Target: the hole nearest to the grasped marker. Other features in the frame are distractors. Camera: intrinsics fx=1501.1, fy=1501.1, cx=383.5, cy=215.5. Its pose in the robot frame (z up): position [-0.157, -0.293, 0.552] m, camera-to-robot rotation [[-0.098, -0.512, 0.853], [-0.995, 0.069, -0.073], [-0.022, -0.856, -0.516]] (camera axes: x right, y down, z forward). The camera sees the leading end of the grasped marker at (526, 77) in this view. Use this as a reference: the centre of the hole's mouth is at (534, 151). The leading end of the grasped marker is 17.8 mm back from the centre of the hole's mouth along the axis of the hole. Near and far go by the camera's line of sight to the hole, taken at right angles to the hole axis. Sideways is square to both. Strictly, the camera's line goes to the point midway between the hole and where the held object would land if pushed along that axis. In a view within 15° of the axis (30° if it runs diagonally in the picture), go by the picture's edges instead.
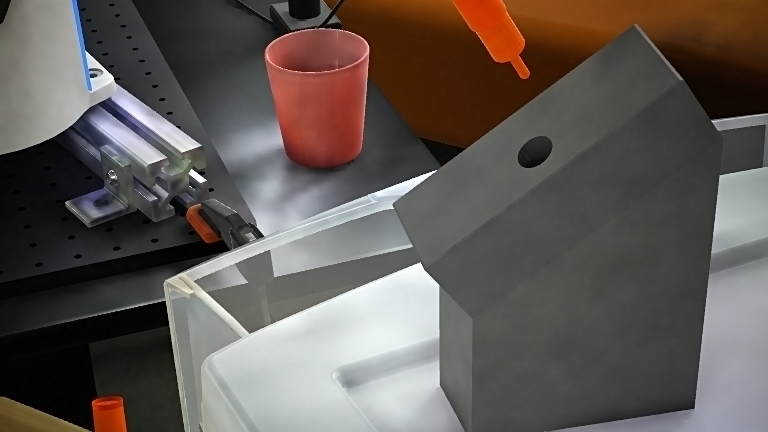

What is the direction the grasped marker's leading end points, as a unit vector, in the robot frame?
[0.19, -0.49, -0.85]
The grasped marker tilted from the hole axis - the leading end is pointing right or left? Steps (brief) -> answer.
Leading end at (526, 77)
20 mm back along its center line: (488, 17)
If it were straight, that would be at (483, 21)
The difference has a component of 6.4 px right
At about 4.6 px/mm, that's 6.4 / 4.6 = 1.4 mm
Its rear end leans asin(1.4 / 20) = 4° that way, so its leading end points left
Final answer: left
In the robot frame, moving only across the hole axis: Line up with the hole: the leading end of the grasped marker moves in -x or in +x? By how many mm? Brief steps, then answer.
Move right ≈ -9.2 mm, along [0.14, -0.81, 0.57]
Move away from the camera ≈ -1.8 mm, along [0.97, 0.23, 0.09]
x: -9.2 × 0.14 + -1.8 × 0.97 = -3.0 mm
Final answer: -x, 3.0 mm
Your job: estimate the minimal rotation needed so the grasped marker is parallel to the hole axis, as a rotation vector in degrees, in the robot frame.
[-4, -1, 0]
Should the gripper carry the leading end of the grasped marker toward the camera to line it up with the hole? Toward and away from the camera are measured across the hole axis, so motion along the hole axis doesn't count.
yes
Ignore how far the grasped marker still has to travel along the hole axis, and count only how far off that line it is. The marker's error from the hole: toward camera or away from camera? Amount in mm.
Away from camera, 1.8 mm.
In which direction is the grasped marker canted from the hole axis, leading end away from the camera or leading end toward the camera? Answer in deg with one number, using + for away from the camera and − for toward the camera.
0
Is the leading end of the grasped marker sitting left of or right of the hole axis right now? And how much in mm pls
right, 9.2 mm
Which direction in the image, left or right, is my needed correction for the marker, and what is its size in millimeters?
Left, 9.2 mm
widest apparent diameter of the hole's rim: 40 px
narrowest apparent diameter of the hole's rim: 26 px
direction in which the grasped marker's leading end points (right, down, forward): [0.48, 0.60, 0.63]
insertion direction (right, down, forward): [0.54, 0.56, 0.63]
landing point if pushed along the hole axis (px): (562, 123)
